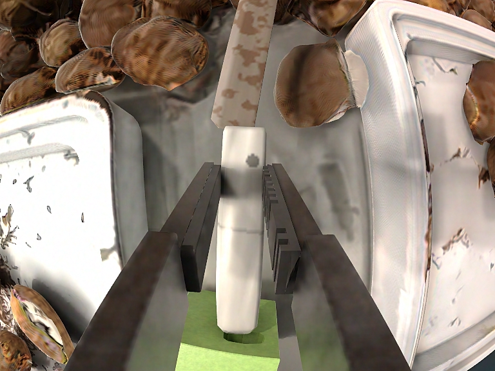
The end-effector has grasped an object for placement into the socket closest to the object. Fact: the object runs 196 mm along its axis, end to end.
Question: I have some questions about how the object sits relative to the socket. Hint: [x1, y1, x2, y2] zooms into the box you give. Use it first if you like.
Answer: [160, 190, 330, 360]
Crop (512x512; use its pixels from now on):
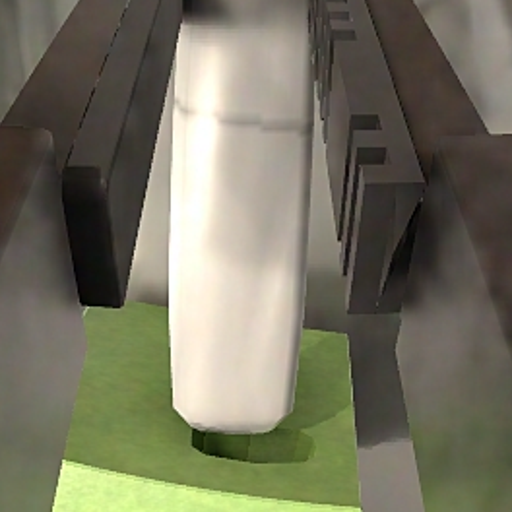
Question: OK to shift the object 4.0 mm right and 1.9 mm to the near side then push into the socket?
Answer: No. Swing the object's back end 4 degrees right and 7 degrees to the far side, pivoting on its leading end. Then make that move, and push it straight in.
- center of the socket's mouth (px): (253, 442)
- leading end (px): (232, 426)
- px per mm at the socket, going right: 6.0
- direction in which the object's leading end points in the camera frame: [-0.05, 0.98, 0.17]
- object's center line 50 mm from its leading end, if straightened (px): (273, 151)
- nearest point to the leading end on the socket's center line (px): (254, 436)
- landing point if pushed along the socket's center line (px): (231, 432)
